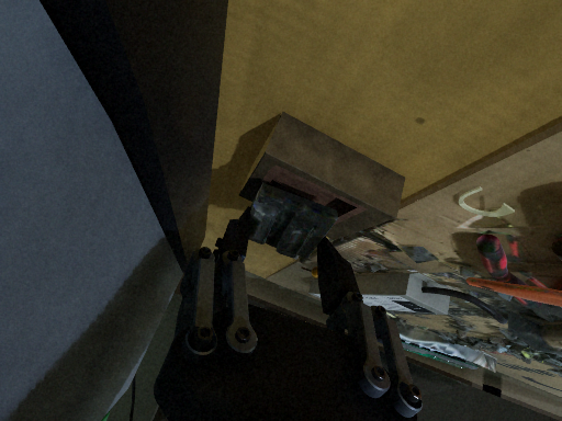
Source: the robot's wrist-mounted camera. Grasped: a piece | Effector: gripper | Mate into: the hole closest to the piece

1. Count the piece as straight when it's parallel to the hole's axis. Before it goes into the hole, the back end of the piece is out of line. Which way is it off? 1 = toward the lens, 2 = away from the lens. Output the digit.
1
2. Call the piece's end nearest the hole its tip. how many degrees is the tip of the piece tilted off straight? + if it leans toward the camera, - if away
-30°
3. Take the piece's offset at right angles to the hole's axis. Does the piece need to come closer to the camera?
Yes.
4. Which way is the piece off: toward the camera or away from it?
Away from the camera, 7.6 mm.
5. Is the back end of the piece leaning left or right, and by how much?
Right, 11°
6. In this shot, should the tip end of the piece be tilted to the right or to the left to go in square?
It should be tilted to the right.
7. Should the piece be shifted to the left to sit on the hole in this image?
No
